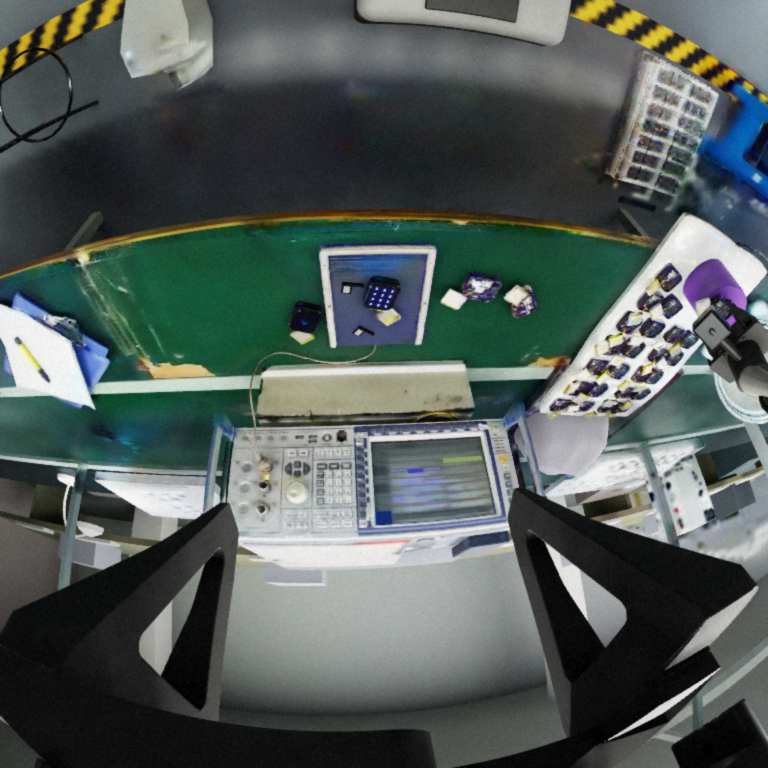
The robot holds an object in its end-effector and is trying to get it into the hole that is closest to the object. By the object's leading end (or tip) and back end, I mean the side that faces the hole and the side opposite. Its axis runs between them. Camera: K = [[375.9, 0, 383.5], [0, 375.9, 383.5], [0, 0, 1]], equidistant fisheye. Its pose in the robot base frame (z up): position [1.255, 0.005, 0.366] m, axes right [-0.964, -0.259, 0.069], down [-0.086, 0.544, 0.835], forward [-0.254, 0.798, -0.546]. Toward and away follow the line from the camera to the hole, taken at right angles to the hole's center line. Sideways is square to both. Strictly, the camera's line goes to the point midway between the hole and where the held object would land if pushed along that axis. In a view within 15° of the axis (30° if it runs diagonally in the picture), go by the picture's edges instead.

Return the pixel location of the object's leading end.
(717, 306)
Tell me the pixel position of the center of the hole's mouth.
(723, 309)
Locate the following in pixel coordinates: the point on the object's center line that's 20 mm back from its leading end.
(722, 314)
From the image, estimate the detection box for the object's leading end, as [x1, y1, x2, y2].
[701, 290, 733, 321]
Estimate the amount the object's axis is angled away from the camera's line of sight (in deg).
46 deg
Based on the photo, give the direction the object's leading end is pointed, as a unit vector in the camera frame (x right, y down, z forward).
[0.24, -0.75, 0.62]
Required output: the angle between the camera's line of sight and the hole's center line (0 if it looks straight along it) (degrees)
49 deg
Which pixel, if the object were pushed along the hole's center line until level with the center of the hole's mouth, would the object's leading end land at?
(717, 305)
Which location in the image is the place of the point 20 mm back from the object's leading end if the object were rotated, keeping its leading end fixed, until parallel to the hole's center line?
(722, 315)
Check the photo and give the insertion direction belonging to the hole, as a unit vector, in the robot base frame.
[-0.29, 0.00, -0.96]
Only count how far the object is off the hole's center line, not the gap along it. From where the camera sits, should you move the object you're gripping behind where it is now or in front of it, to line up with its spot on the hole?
Behind
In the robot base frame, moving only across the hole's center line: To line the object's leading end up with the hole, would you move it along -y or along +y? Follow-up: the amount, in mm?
-y, 2.2 mm
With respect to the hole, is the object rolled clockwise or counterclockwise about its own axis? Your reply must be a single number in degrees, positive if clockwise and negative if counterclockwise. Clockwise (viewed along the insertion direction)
-4
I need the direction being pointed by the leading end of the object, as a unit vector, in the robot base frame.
[-0.32, 0.03, -0.95]
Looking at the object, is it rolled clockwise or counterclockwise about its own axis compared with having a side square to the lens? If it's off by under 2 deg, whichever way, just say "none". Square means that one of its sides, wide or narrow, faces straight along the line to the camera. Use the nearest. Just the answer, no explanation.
Counterclockwise
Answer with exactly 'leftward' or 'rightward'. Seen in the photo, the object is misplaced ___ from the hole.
leftward
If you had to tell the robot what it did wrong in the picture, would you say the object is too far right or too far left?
I'd say it's too far left.
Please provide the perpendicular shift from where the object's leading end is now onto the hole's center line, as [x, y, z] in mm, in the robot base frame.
[-16.1, -2.2, 4.8]
